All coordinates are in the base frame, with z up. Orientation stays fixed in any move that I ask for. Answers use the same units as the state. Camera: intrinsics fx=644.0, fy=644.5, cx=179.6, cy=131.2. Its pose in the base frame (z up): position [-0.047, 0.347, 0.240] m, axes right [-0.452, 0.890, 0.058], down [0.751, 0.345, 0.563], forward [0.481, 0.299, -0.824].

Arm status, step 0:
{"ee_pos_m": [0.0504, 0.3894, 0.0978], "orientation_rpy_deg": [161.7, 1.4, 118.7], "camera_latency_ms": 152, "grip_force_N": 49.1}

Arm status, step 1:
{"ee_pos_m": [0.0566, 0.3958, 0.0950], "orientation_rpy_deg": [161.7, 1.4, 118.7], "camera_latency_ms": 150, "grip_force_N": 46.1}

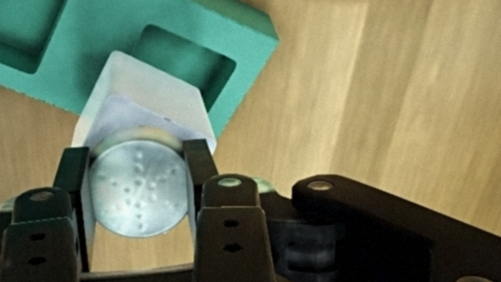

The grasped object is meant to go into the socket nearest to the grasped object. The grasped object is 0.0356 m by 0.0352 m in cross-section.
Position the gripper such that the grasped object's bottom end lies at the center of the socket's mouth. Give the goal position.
[0.0487, 0.4066, 0.0799]
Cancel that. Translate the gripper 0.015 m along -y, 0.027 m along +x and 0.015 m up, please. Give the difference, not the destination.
[0.0270, -0.0150, 0.0150]
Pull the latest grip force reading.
46.1 N
